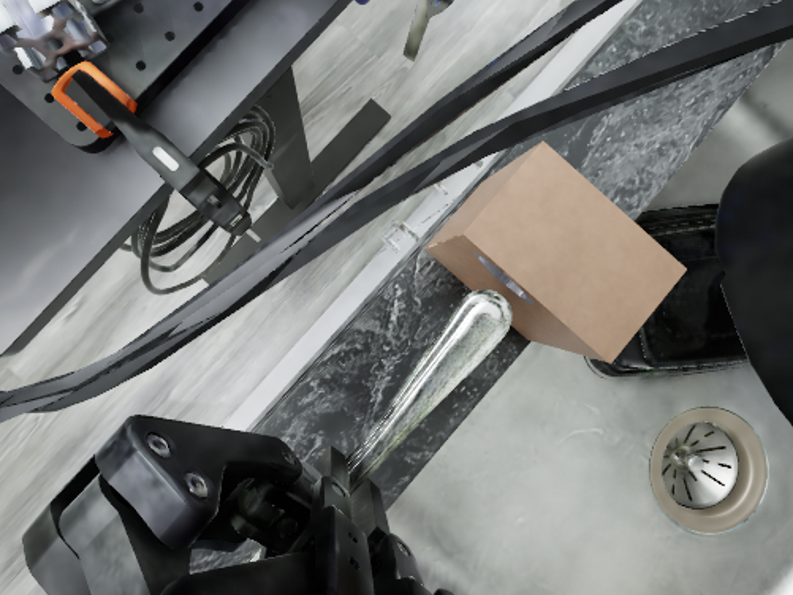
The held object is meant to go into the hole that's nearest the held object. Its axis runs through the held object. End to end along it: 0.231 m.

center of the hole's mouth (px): (503,278)
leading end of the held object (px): (502,296)
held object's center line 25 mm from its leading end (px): (462,344)
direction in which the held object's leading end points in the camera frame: [0.66, -0.75, 0.04]
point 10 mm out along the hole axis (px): (488,296)
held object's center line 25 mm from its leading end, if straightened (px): (462,344)
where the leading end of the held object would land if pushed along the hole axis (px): (516,280)
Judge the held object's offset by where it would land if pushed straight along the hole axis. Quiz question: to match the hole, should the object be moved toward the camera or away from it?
Away from it
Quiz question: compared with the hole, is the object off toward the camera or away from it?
Toward it
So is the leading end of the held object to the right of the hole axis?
yes
